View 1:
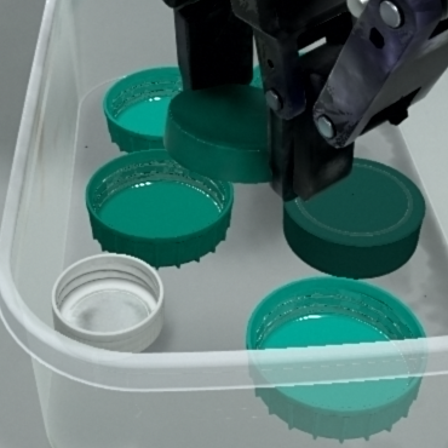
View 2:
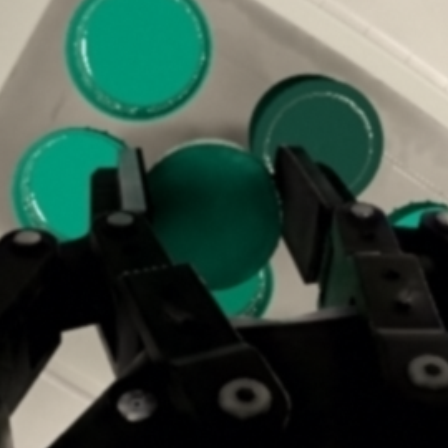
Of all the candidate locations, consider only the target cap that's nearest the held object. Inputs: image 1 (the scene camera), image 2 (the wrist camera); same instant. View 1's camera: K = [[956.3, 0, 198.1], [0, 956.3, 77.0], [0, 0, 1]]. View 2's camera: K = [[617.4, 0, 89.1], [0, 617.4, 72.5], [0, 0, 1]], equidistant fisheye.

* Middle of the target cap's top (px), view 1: [159, 189]
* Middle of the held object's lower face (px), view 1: [235, 145]
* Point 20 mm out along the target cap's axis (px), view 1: [158, 130]
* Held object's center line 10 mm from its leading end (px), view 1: [239, 115]
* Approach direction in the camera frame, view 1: [0.00, 0.86, 0.52]
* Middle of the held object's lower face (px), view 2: [208, 212]
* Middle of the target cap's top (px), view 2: [206, 288]
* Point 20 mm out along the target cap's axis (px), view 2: [206, 320]
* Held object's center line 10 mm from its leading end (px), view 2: [207, 219]
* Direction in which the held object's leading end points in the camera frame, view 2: [0.20, 0.04, 0.98]
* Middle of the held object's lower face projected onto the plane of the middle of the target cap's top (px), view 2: [208, 207]
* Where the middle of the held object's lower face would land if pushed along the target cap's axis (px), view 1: [234, 158]

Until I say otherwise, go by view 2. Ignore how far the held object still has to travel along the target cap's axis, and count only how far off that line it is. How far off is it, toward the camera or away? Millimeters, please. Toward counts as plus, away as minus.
+25.9 mm

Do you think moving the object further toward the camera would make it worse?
Yes

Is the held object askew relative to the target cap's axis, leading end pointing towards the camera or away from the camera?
Away

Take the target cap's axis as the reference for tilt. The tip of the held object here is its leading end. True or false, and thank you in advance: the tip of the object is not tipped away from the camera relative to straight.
False

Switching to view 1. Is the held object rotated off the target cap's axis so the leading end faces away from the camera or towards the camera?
Towards

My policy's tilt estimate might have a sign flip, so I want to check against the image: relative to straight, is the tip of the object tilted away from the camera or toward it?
The tip is tilted toward the camera.
